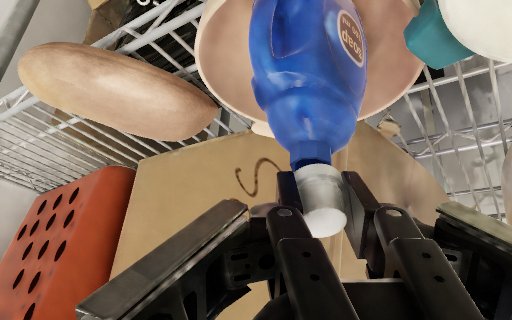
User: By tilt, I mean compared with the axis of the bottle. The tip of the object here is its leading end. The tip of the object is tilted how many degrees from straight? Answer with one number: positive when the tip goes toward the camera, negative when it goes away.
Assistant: -18°
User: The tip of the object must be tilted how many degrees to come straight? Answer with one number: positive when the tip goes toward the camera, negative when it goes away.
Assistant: +18°
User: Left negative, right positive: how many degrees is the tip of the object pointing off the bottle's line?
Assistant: -9°
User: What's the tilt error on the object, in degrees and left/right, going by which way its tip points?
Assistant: 9° left
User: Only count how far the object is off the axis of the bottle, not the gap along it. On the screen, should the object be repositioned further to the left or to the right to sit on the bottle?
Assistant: It should be repositioned further to the left.
